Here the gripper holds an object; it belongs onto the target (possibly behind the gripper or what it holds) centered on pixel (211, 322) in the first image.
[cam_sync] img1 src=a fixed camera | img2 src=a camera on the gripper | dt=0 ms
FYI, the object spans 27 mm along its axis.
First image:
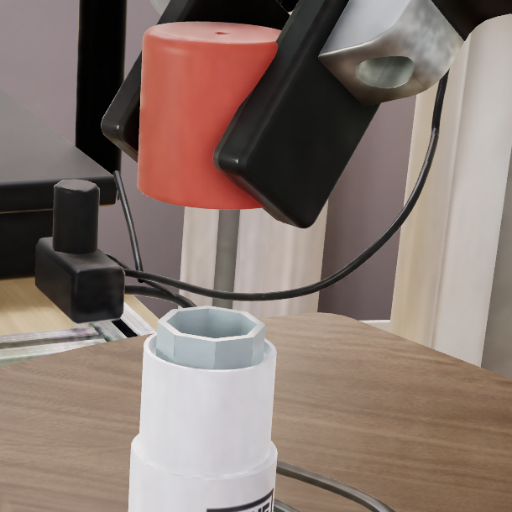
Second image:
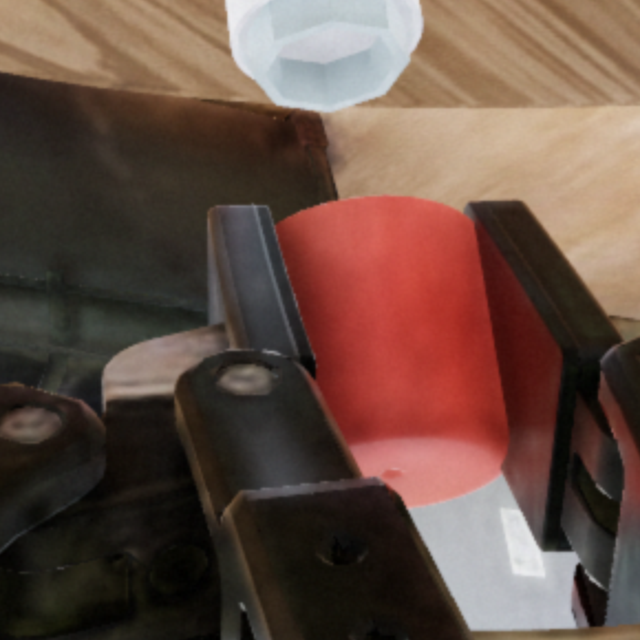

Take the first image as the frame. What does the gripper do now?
It's lined up and straight, so slide it straight on.
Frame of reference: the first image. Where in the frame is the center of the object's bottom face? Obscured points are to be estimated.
[215, 190]
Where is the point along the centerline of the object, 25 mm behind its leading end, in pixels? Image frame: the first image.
[222, 41]
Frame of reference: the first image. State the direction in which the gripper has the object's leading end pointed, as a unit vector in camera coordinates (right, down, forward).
[-0.06, 0.95, 0.32]
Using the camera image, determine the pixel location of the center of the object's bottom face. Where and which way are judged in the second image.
[362, 253]
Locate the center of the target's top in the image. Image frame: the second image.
[330, 68]
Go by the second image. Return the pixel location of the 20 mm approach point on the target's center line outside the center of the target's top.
[351, 211]
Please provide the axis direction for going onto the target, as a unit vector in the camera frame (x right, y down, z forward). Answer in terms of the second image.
[-0.06, -0.86, 0.50]
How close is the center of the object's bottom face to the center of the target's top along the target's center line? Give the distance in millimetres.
24.4 mm
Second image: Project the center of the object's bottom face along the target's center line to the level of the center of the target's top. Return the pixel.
[337, 77]
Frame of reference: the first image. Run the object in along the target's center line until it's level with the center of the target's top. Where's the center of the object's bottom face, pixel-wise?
[207, 326]
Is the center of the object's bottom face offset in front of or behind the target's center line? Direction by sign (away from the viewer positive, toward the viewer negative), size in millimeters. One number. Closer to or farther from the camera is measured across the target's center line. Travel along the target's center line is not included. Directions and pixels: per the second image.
+2.0
